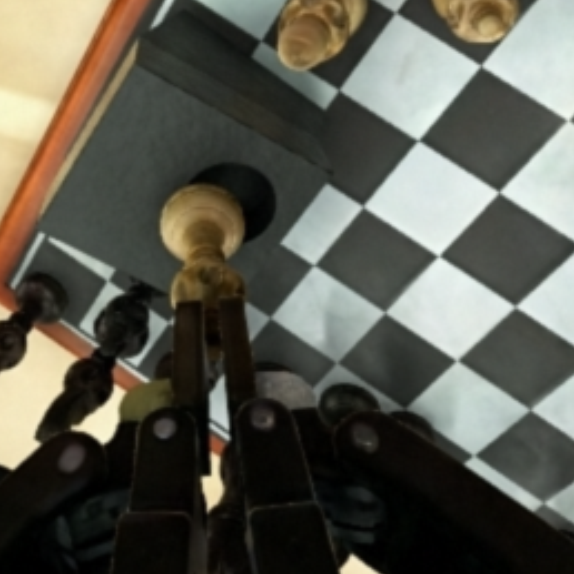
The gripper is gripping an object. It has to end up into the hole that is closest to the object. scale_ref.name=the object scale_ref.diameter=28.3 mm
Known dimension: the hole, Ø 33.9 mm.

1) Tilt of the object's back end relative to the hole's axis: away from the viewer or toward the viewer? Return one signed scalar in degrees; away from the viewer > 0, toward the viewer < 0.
-2

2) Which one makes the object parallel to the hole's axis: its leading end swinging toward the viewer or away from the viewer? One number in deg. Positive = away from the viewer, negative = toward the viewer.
-2

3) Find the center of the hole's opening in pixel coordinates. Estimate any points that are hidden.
(228, 205)

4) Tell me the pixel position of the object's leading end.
(202, 219)

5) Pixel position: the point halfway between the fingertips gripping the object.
(211, 325)

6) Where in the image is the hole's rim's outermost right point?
(276, 200)

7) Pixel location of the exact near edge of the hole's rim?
(224, 162)

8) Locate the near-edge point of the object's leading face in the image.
(197, 182)

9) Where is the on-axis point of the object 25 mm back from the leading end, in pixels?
(204, 258)

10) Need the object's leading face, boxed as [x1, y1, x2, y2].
[161, 182, 242, 254]

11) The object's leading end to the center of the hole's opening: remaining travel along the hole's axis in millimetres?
6.6 mm

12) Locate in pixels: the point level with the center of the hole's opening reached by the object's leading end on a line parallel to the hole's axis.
(201, 209)

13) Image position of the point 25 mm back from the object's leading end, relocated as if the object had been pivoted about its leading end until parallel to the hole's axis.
(204, 261)

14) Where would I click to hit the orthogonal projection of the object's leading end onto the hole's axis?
(230, 215)
